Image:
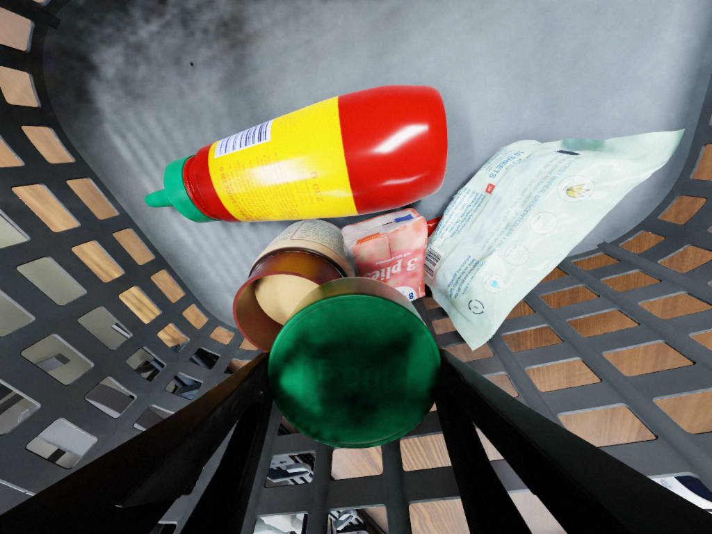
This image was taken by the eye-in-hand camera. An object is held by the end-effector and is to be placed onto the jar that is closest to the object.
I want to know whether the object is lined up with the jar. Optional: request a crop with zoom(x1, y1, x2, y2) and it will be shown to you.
zoom(170, 70, 590, 490)
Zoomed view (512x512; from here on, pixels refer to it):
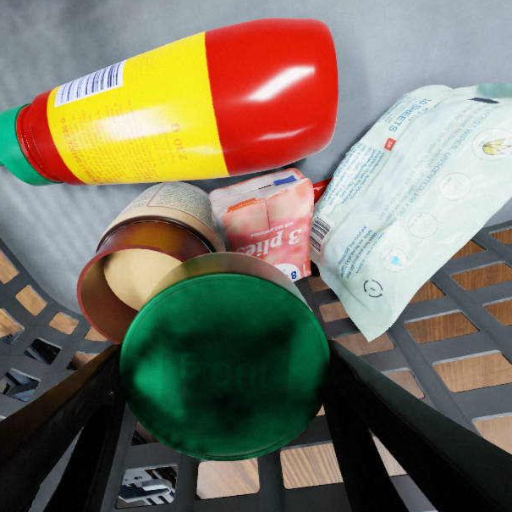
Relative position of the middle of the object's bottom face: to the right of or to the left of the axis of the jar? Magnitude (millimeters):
Right, 34.5 mm
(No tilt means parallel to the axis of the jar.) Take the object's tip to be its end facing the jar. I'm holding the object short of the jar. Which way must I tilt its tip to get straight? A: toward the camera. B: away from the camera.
A
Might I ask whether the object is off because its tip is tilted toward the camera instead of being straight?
No
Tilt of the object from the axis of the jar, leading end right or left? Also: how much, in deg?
Right, 2 degrees
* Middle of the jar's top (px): [146, 305]
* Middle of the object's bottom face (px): [225, 334]
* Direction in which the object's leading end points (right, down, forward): [0.00, -0.20, 0.98]
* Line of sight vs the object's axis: 30 degrees
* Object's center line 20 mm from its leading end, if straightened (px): [224, 379]
